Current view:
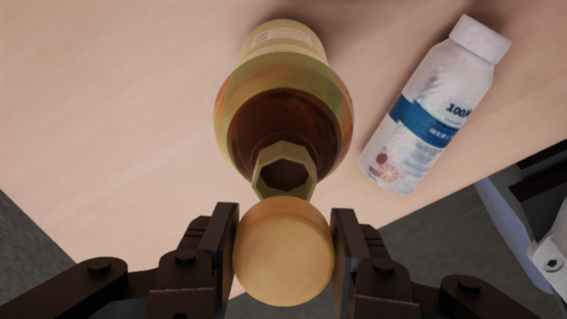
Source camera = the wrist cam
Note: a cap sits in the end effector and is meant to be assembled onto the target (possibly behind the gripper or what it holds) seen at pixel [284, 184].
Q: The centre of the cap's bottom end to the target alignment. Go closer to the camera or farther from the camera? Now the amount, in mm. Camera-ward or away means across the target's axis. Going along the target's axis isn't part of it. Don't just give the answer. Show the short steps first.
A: Leading end at [283, 239], target at [284, 184]
Gap along the axis ≈ 35.3 mm
Pushed straight on, it lands at [283, 184]
Its miss has a component of 0.2 px farther from the camera
Scale that way ≈ 2.22 px/mm
Offset = 0.2 / 2.22 = 0.1 mm
=> Closer, 0.1 mm
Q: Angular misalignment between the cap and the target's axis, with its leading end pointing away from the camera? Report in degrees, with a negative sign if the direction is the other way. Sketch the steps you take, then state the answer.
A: If it were straight, the cap would be seen about 37° from end-on
It's seen about 25° from end-on
Its back end leans 37 - 25 = 12° closer to the camera, so its leading end points farther from the camera
=> 12
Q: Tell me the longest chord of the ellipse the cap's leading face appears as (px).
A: 95 px
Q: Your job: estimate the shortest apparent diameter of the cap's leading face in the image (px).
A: 87 px
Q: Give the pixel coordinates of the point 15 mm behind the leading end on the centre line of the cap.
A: [283, 261]
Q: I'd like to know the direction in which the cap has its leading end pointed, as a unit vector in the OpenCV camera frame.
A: [0.01, -0.27, 0.96]
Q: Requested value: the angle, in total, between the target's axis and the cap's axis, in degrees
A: 12 degrees
